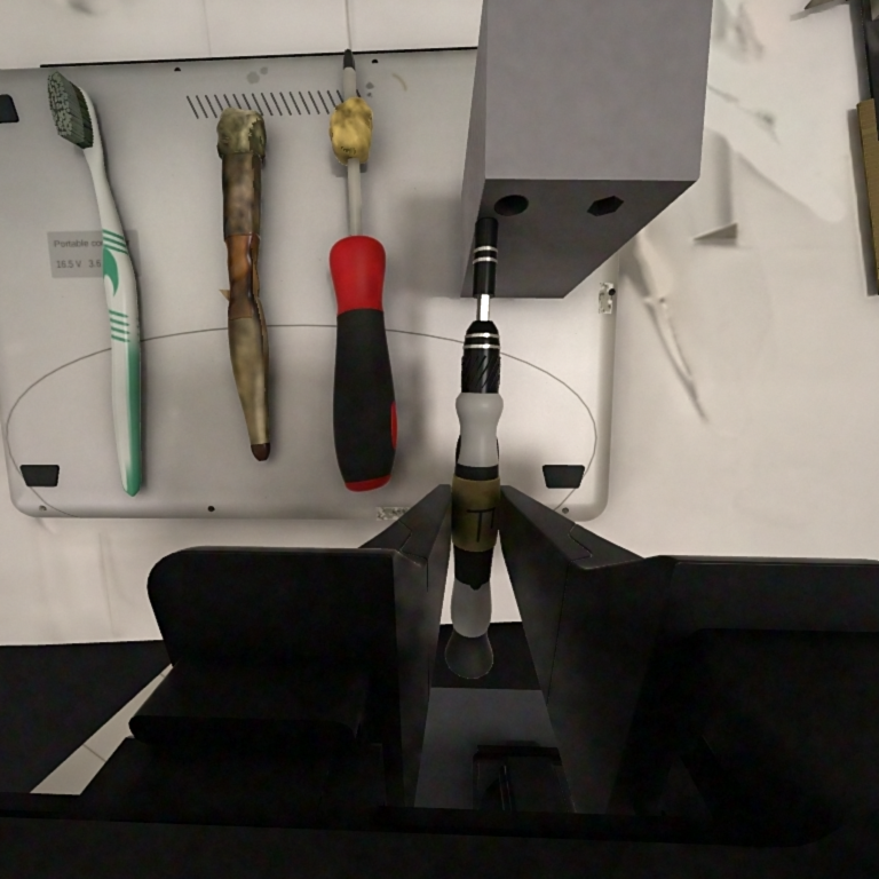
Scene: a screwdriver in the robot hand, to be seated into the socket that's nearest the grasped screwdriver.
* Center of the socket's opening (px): (511, 205)
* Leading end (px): (486, 222)
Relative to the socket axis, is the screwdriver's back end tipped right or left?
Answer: Left
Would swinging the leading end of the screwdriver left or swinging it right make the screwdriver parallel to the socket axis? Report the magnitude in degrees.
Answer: 2° left
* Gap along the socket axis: 0.2 cm
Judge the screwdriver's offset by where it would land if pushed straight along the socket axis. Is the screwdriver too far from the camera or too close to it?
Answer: Too far from the camera, by 4 mm.
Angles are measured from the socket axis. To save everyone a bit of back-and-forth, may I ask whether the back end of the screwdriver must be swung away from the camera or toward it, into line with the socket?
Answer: Toward
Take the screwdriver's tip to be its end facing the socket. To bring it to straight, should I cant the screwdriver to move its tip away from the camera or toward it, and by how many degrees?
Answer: Tip away from the camera, 4°
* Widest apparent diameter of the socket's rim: 33 px
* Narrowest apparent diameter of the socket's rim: 19 px
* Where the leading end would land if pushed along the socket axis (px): (486, 216)
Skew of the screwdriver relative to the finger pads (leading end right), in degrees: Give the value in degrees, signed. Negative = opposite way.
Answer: 1
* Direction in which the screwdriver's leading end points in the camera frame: [0.02, -0.98, -0.17]
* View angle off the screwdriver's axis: 66°
